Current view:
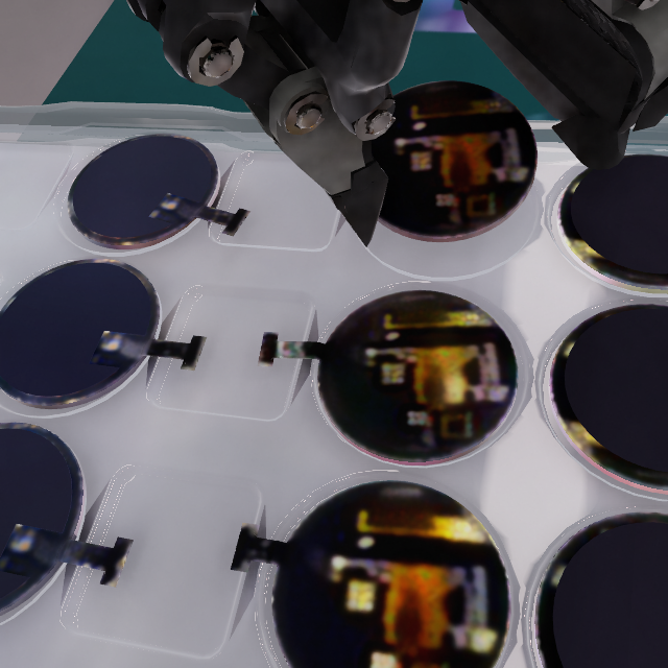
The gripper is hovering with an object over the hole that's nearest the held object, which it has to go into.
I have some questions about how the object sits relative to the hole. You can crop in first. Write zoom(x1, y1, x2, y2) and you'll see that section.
zoom(270, 0, 640, 370)
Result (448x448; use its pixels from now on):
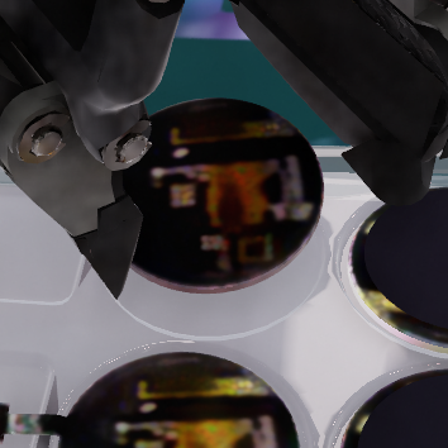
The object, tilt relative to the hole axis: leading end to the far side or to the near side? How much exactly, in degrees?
far side, 13.4 degrees
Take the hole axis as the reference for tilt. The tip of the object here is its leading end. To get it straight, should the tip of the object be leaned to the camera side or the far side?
Lean it 13.4° to the camera side.
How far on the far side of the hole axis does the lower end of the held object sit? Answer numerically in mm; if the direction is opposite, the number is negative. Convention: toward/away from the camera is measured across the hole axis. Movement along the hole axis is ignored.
0
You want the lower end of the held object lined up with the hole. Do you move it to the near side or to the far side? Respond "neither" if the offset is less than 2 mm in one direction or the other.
neither
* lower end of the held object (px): (208, 196)
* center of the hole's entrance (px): (210, 248)
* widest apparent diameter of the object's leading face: 224 px
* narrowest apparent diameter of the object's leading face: 187 px
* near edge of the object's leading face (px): (209, 295)
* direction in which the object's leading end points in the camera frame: [0.15, 0.36, 0.92]
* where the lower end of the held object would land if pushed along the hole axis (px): (209, 247)
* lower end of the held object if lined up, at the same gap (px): (210, 197)
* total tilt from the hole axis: 13.4 degrees
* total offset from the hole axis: 0 mm
